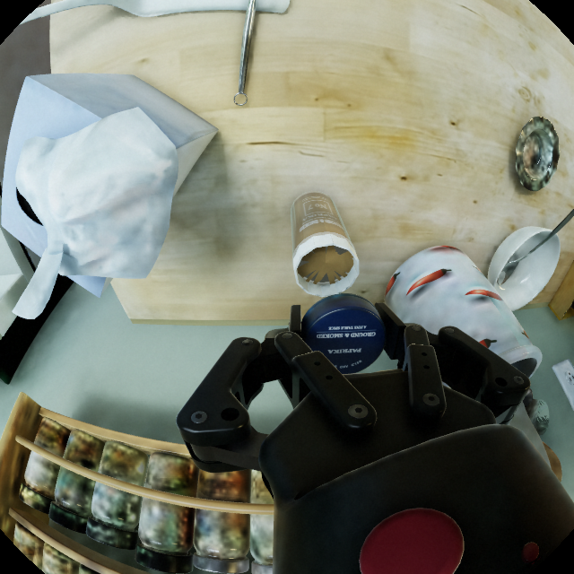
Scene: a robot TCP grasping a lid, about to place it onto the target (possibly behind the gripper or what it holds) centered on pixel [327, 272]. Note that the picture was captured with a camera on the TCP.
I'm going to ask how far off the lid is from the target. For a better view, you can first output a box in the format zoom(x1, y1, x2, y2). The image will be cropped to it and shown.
zoom(240, 190, 460, 410)
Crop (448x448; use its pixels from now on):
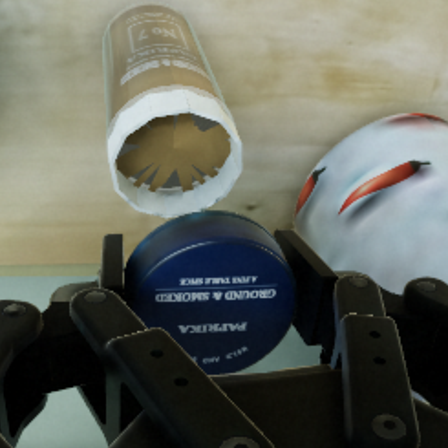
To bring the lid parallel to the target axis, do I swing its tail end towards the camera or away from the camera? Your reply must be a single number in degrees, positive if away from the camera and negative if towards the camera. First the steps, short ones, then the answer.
Leading end at (204, 285)
10 mm back along its center line: (210, 304)
If it were straight, that would be at (210, 310)
The difference has a component of 5.4 px towards the camera
At about 2.01 px/mm, that's 5.4 / 2.01 = 2.7 mm
Its tail end leans asin(2.7 / 10) = 16° that way, so its leading end points away from the camera
Answer: 16
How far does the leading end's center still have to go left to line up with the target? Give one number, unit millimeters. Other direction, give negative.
0.1
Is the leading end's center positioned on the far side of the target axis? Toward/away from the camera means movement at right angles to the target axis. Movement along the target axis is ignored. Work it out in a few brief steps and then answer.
Leading end at (204, 285), target at (177, 167)
Gap along the axis ≈ 36.4 mm
Pushed straight on, it lands at (187, 207)
Its miss has a component of 41.7 px away from the camera
Scale that way ≈ 2.22 px/mm
Offset = 41.7 / 2.22 = 18.8 mm
Answer: yes
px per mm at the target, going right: 3.0
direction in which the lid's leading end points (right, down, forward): [0.01, -0.41, 0.91]
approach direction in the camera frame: [-0.02, -0.64, 0.77]
